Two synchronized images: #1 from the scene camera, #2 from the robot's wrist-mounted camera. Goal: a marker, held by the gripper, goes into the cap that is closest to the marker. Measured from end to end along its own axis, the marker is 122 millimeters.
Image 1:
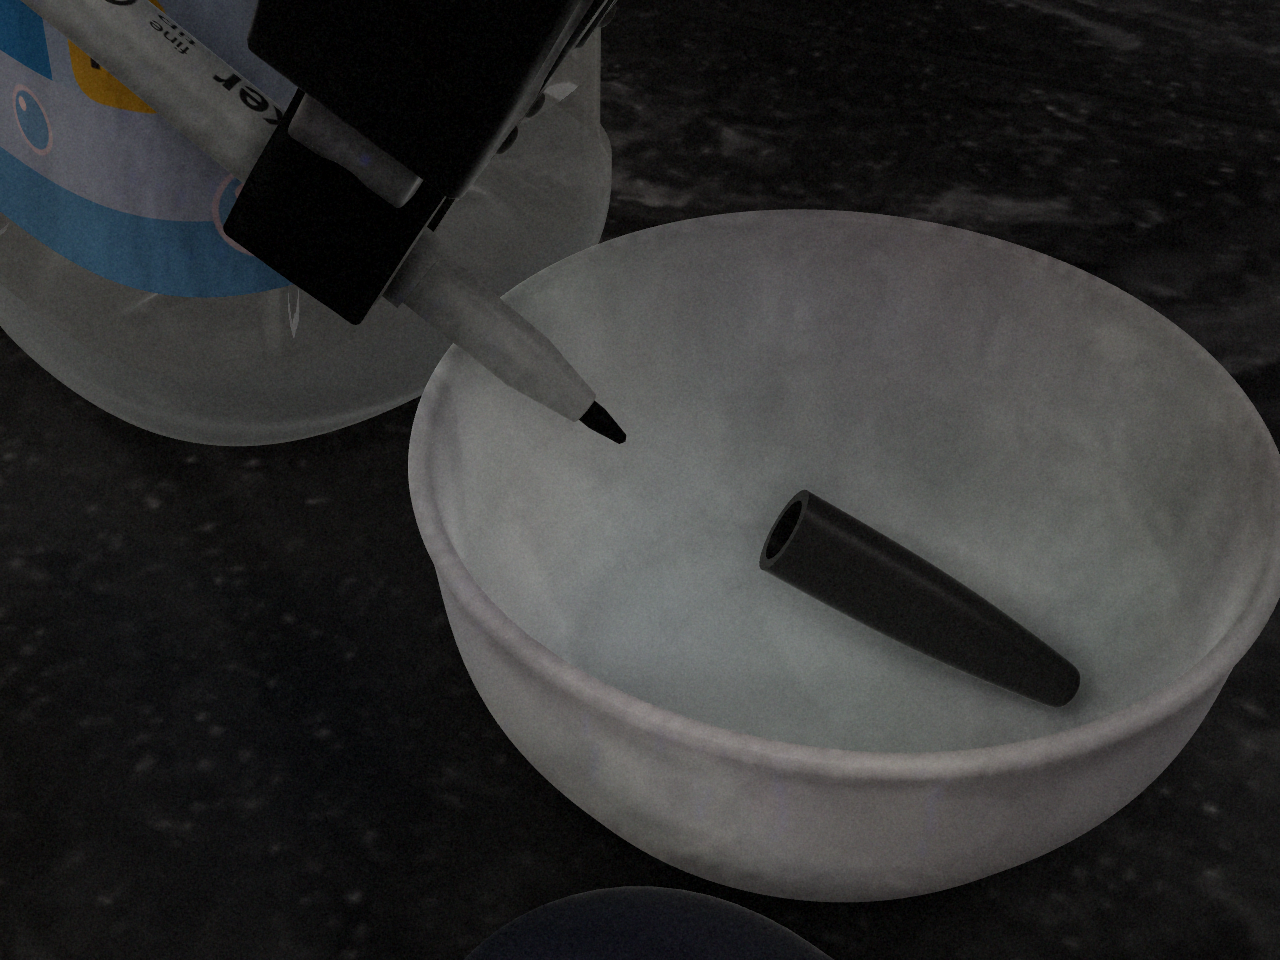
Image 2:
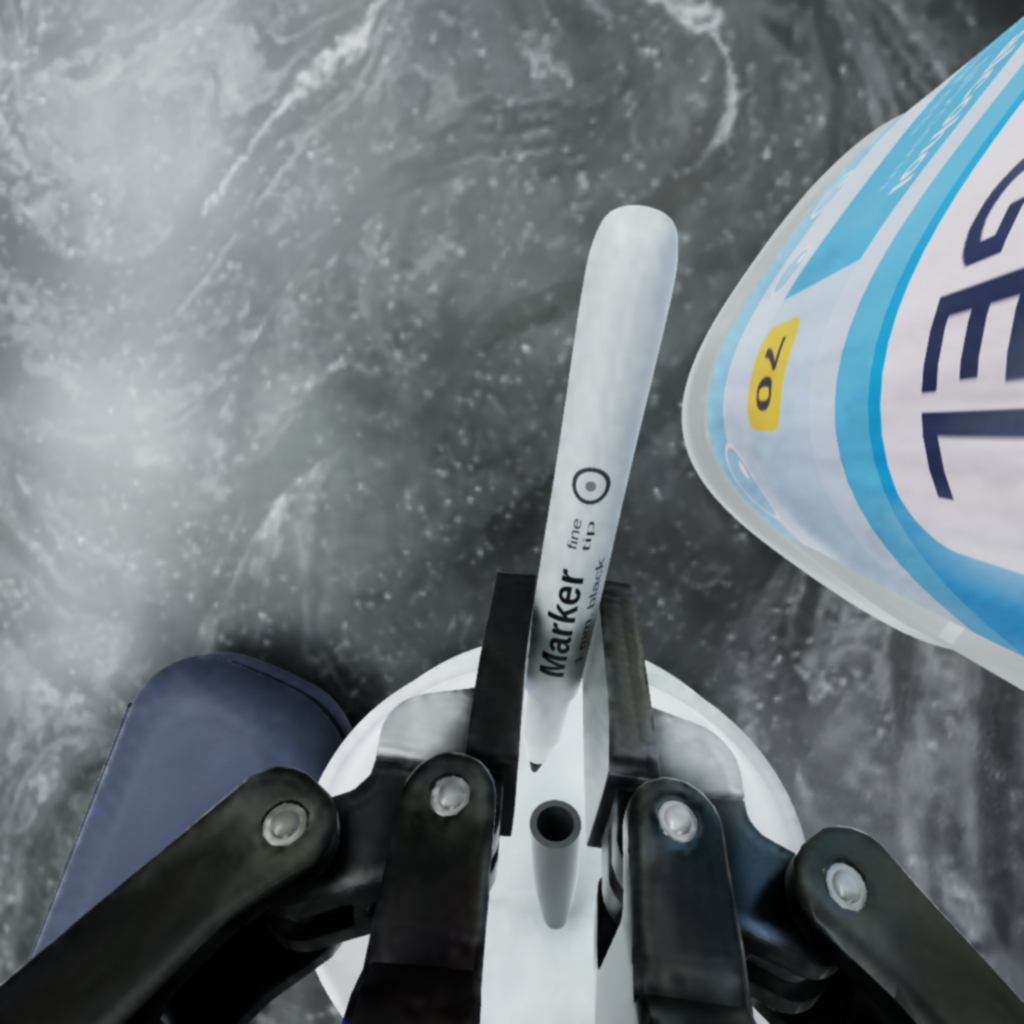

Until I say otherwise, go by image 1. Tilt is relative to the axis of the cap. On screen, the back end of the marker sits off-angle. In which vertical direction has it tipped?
Up

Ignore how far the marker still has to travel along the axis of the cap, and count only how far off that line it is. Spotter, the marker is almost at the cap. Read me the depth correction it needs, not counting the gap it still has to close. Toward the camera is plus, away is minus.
-6 mm

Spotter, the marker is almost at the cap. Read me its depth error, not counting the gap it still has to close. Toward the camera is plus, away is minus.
+6 mm

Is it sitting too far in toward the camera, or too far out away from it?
Too far in toward the camera
